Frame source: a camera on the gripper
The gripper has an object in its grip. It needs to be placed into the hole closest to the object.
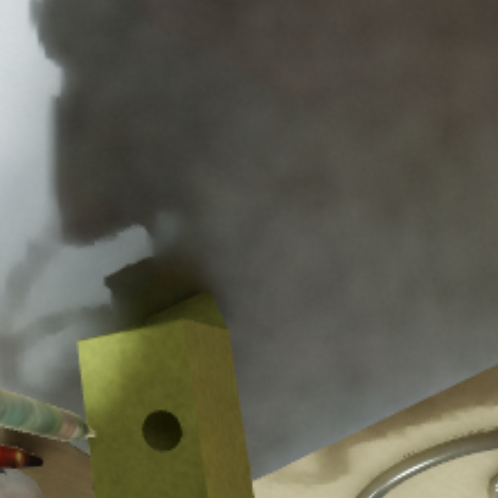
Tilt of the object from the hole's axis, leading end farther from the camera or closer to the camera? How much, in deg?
7 deg farther

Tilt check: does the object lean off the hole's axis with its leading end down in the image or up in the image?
Down

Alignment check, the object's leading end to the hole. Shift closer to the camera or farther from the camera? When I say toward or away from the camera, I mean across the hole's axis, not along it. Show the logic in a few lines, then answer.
Leading end at x=94, y=433, hole at x=161, y=431
Gap along the axis ≈ 34.2 mm
Pushed straight in, it lands at x=146, y=431
Its miss has a component of 14.9 px farther from the camera
Scale that way ≈ 2.87 px/mm
Offset = 14.9 / 2.87 = 5.2 mm
=> Closer
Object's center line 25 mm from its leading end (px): x=55, y=422
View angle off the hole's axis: 24 deg
